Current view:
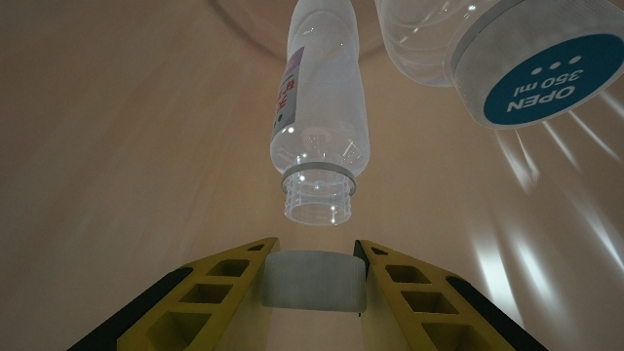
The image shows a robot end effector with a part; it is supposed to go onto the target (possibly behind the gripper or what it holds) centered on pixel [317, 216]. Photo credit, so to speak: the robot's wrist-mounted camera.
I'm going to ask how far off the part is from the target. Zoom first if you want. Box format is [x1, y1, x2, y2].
[220, 130, 400, 310]
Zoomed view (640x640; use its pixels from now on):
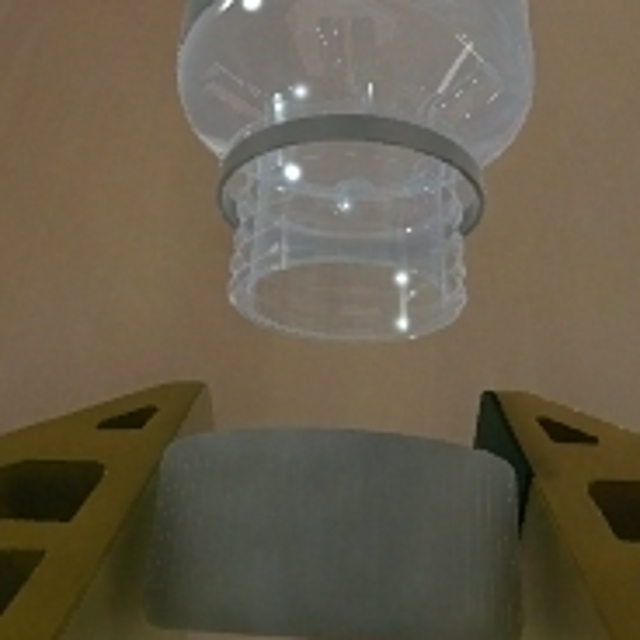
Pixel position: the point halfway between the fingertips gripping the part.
(339, 414)
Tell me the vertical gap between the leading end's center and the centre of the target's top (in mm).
19.2 mm
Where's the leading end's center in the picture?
(337, 467)
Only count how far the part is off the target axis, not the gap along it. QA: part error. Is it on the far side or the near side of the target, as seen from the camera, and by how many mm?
Near side, 5.3 mm
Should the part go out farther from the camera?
Yes
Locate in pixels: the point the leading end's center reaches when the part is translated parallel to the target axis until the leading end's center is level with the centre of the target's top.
(343, 289)
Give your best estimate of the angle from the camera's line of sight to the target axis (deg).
69°
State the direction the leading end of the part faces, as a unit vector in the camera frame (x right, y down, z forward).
[0.05, -0.85, 0.53]
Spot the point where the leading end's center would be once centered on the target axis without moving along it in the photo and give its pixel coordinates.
(340, 476)
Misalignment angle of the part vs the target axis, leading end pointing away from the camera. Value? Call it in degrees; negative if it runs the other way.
0
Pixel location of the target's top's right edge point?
(466, 311)
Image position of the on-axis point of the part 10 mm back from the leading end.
(332, 580)
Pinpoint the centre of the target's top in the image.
(346, 307)
